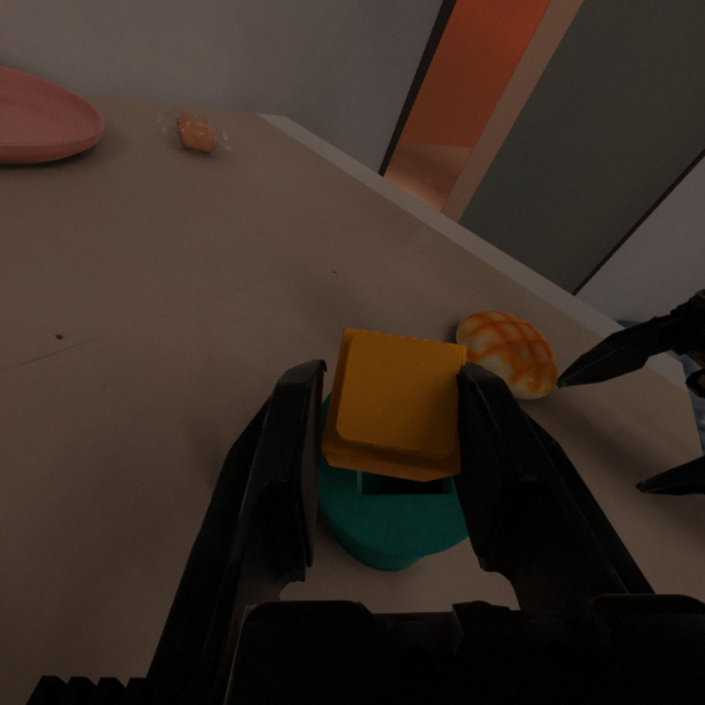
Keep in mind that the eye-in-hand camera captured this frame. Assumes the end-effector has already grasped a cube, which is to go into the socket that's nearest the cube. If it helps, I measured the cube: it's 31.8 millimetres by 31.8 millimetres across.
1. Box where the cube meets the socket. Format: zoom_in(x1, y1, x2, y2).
zoom_in(290, 350, 520, 580)
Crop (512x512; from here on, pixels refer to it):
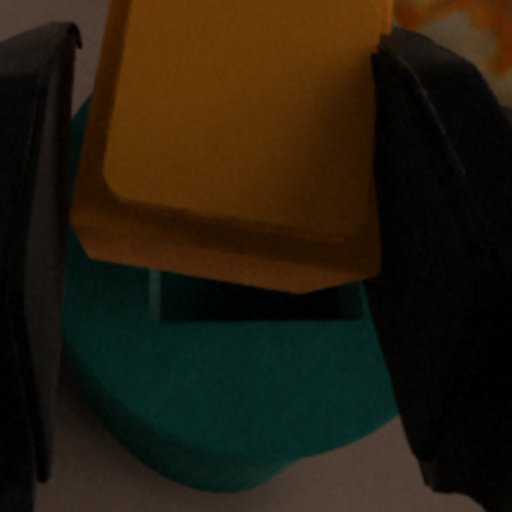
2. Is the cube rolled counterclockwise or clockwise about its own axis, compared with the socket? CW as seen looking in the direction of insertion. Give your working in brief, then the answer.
Across its leading end, its midline runs from [105, 150] to [313, 184]
Matched to the socket, that would run from [103, 167] to [313, 168]
So it's rolled about 9° clockwise
Final answer: clockwise
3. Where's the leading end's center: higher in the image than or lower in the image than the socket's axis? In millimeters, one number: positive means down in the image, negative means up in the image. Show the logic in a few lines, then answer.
Leading end at [208, 167], socket at [249, 214]
Gap along the axis ≈ 15.9 mm
Pushed straight in, it lands at [209, 196]
Its miss has a component of 19.2 px up in the image
Scale that way ≈ 5.92 px/mm
Offset = 19.2 / 5.92 = 3.2 mm
Final answer: -3.2
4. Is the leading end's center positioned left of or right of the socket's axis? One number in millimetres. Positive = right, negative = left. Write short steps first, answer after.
Leading end at [208, 167], socket at [249, 214]
Gap along the axis ≈ 15.9 mm
Pushed straight in, it lands at [209, 196]
Its miss has a component of 38.4 px left
Scale that way ≈ 5.99 px/mm
Offset = 38.4 / 5.99 = 6.4 mm
Final answer: -6.4
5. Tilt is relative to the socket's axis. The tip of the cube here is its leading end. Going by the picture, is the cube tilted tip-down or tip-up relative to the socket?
tip-up
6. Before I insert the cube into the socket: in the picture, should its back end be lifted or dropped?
Lifted
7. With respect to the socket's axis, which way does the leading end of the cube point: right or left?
left
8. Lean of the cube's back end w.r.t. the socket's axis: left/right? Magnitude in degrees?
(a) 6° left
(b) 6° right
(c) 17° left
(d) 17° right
b
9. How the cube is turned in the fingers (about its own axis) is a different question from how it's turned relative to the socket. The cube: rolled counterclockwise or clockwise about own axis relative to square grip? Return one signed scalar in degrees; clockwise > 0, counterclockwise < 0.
9
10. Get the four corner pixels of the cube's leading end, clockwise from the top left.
[122, 54], [321, 85], [304, 294], [86, 257]
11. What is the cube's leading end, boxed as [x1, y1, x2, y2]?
[86, 54, 321, 294]
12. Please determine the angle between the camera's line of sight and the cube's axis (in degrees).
12
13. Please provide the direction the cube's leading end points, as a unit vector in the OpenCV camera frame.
[-0.01, 0.38, 0.93]
